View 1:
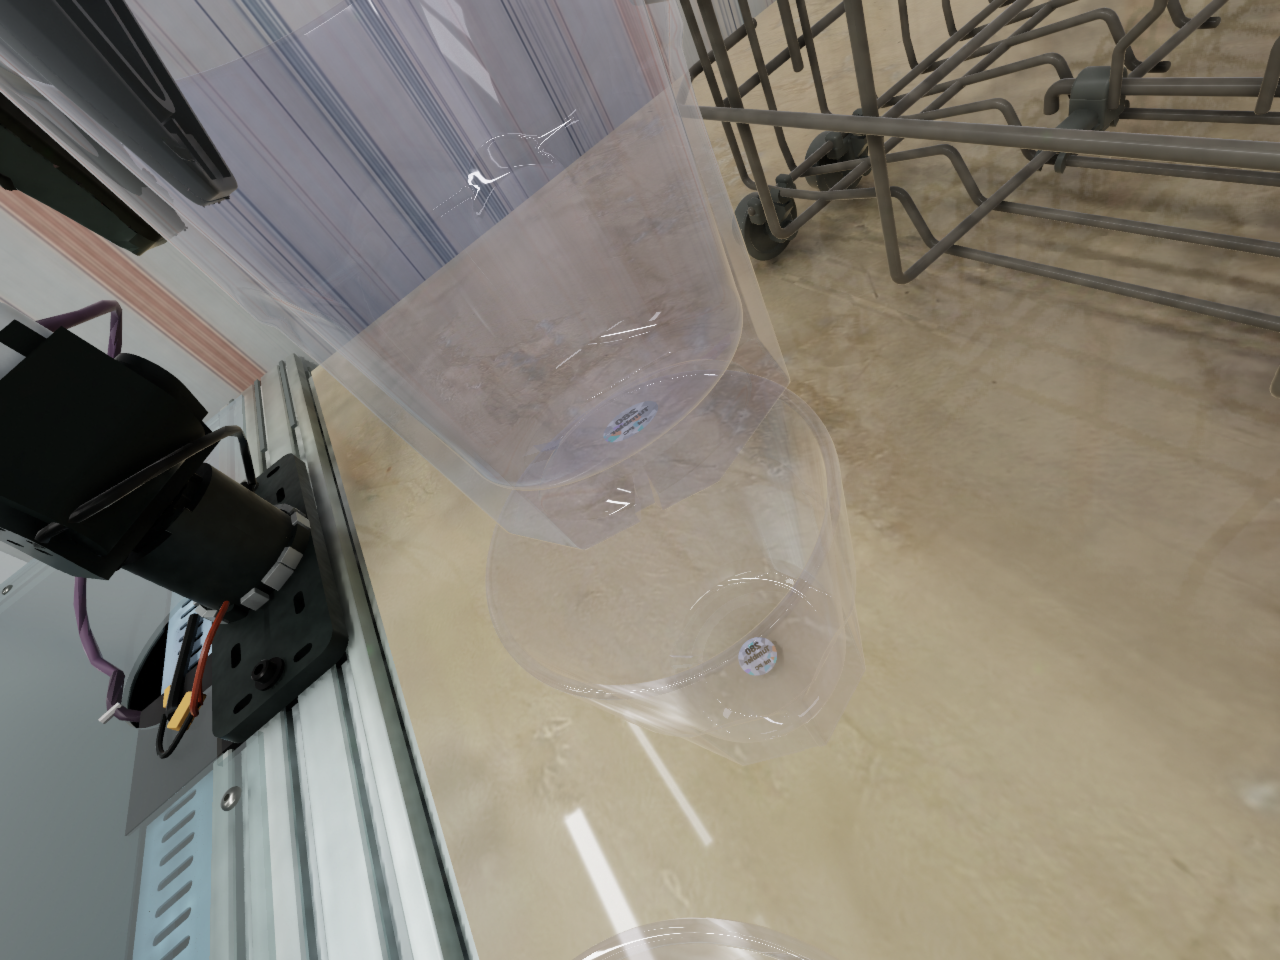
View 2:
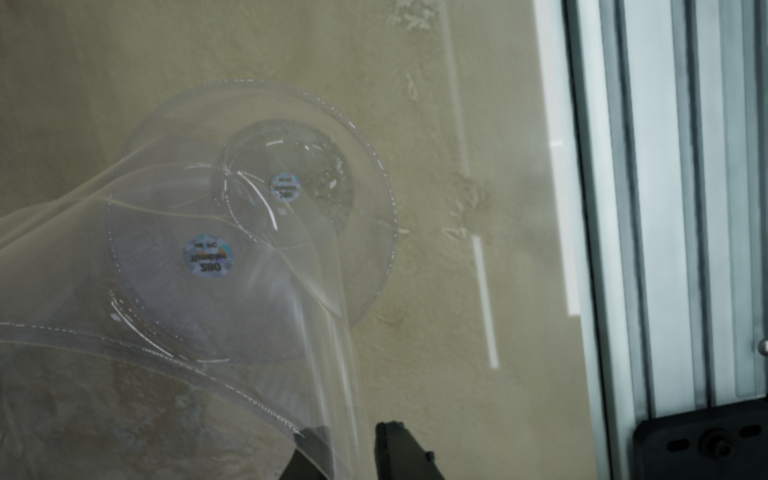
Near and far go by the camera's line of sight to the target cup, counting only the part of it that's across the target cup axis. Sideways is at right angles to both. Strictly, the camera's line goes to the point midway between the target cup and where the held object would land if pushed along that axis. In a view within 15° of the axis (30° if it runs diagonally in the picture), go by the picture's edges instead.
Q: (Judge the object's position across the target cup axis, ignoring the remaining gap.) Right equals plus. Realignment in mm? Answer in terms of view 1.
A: -7.9 mm

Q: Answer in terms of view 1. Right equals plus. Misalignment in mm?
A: 7.9 mm

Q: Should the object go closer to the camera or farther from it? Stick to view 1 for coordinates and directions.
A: Closer

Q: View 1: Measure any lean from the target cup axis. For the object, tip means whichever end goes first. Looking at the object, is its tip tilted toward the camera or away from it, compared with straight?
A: toward

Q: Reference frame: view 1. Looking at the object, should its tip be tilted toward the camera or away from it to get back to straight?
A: away

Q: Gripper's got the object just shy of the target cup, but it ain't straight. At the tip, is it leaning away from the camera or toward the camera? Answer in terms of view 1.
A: Toward
